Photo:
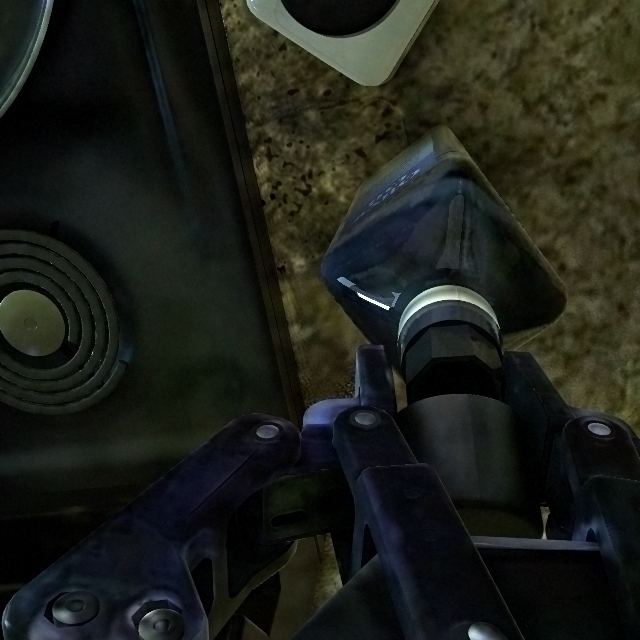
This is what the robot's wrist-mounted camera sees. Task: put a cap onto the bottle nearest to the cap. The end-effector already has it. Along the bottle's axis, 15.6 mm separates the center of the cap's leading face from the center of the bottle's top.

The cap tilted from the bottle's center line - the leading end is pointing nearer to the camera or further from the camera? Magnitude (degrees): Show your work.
Leading end at [453, 434]
20 mm back along its center line: [461, 514]
If it were straight, that would be at [459, 484]
The difference has a component of 36.7 px further from the camera
At about 4.08 px/mm, that's 36.7 / 4.08 = 9.0 mm
Its tail end leans asin(9.0 / 20) = 27° that way, so its leading end points nearer to the camera
Final answer: 27 degrees nearer
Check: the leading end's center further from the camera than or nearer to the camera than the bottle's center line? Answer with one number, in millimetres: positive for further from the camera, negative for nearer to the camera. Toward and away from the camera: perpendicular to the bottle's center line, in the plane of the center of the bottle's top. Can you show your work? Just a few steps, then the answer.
Leading end at [453, 434], bottle at [456, 401]
Gap along the axis ≈ 15.6 mm
Pushed straight on, it lands at [449, 403]
Its miss has a component of 1.5 px further from the camera
Scale that way ≈ 3.52 px/mm
Offset = 1.5 / 3.52 = 0.4 mm
Final answer: 0.4
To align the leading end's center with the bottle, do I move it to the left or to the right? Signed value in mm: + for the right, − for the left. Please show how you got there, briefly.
Leading end at [453, 434], bottle at [456, 401]
Gap along the axis ≈ 15.6 mm
Pushed straight on, it lands at [449, 403]
Its miss has a component of 6.8 px to the left
Scale that way ≈ 4.0 px/mm
Offset = 6.8 / 4.0 = 1.7 mm
Final answer: 1.7
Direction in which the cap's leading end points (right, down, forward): [0.05, -0.73, 0.68]
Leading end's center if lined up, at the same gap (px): [460, 432]
